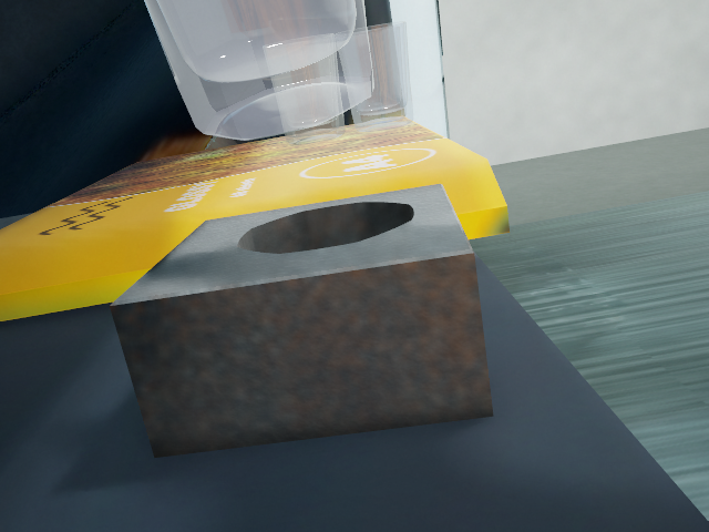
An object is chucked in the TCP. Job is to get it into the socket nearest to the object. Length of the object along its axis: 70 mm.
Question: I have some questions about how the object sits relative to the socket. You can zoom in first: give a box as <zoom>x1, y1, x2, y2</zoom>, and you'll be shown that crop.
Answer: <zoom>90, 0, 510, 420</zoom>
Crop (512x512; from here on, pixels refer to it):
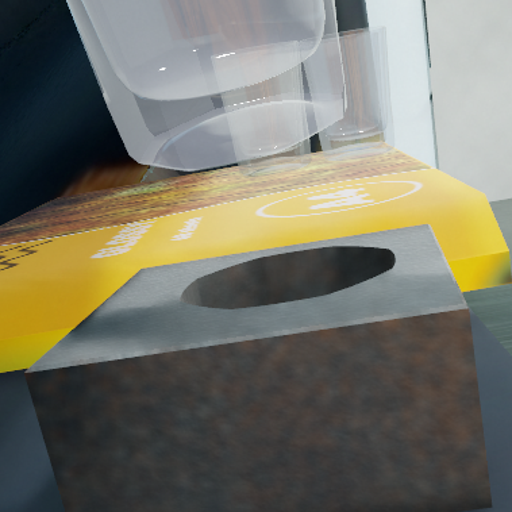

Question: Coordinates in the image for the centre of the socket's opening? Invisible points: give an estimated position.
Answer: (288, 273)

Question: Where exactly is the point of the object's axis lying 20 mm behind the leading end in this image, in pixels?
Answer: (214, 23)

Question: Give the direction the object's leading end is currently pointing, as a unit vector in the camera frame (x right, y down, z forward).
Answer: [0.22, 0.84, 0.50]

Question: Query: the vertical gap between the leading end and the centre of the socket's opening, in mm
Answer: 30.1 mm

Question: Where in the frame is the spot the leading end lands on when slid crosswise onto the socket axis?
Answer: (261, 127)

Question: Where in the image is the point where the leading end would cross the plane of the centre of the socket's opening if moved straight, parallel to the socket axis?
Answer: (273, 284)

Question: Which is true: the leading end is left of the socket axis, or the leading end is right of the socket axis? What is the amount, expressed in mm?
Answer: left, 3.4 mm

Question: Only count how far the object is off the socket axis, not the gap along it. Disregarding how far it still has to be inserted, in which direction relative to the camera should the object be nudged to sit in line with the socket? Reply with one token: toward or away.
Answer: away

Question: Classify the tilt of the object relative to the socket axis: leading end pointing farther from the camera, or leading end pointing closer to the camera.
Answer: farther

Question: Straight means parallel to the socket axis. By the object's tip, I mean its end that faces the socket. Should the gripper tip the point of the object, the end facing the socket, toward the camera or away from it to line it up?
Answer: Toward the camera
